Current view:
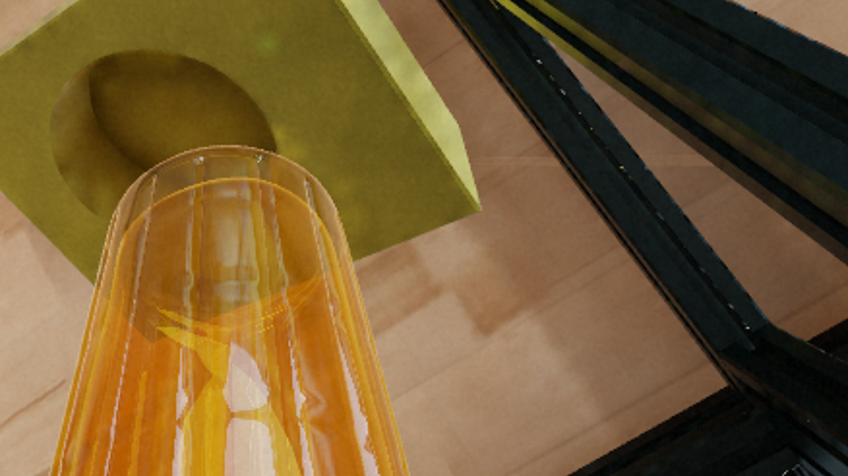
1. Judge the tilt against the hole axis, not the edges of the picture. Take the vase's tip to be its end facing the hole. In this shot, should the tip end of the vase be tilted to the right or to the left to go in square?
It should be tilted to the right.

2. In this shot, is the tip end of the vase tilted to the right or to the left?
It's tilted to the left.

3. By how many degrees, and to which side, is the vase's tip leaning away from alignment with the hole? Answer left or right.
11 degrees, left

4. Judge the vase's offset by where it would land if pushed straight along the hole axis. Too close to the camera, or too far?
Too far.

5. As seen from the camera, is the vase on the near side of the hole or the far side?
far

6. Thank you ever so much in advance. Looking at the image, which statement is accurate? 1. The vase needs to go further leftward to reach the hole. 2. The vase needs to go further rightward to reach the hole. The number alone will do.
1

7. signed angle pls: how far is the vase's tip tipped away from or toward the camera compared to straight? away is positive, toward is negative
+4°
